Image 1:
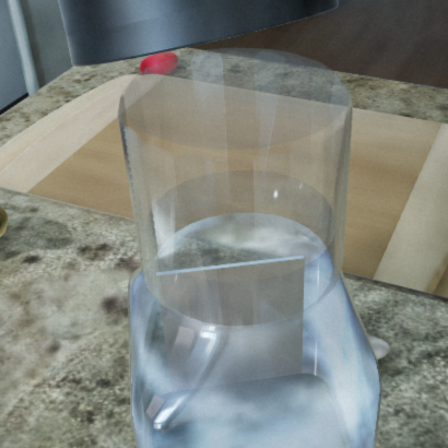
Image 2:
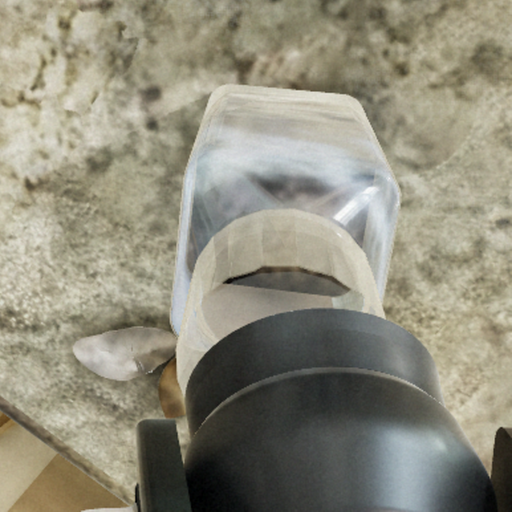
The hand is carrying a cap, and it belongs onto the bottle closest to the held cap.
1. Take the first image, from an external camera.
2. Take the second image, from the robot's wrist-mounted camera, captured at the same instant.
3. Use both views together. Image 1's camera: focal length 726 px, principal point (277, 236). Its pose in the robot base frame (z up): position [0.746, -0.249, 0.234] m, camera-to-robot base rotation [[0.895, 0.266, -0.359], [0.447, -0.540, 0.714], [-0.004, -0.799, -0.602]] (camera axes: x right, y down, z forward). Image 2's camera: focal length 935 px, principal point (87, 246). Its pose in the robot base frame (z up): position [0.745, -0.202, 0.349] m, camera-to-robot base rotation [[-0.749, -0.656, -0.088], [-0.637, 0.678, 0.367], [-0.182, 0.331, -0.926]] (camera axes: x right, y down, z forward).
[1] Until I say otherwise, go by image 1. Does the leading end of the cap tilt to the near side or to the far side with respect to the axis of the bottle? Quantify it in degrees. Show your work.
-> If it were straight, the cap would be seen about 69° from end-on
It's seen about 87° from end-on
Its rear end leans 87 - 69 = 18° to the far side, so its leading end points to the near side
So: near side, 18°

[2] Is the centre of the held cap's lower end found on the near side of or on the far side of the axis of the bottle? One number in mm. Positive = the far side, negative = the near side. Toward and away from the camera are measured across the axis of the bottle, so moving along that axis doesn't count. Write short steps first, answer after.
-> Image 1: leading end at (206, 35), bottle at (235, 92)
Image 2: leading end at (309, 397), bottle at (282, 369)
Let g be the gap along the axis, d the offset away from image 1's camera, and s the offset to the right in image 1
s ≈ -4.8 mm
In image 1 it looks 10.0 mm out along the axis: 0.9 g + 0.43 d + 0.01 s = 10.0
In image 2 it looks 5.4 mm out along the axis: 0.45 g + 0.87 d - 0.22 s = 5.4
Solving: g = 11.7 mm, d = -1.0 mm
So: -1.0

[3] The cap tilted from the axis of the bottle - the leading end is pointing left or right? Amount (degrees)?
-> right, 10°

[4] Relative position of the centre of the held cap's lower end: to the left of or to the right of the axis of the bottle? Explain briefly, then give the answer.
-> Leading end at (206, 35), bottle at (235, 92)
Gap along the axis ≈ 11.7 mm
Pushed straight on, it lands at (210, 95)
Its miss has a component of 25.5 px left
Scale that way ≈ 5.34 px/mm
Offset = 25.5 / 5.34 = 4.8 mm
So: left

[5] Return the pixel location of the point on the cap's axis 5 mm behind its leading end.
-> (199, 6)

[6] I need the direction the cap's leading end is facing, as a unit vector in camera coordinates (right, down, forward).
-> [0.21, 0.92, 0.32]

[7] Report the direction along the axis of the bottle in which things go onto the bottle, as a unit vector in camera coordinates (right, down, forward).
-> [0.00, 0.80, 0.60]

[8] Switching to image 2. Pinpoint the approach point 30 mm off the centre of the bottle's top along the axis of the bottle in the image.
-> (284, 447)

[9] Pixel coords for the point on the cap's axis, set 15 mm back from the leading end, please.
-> (321, 461)

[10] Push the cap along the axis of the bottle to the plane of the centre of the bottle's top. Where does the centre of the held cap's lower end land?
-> (307, 370)
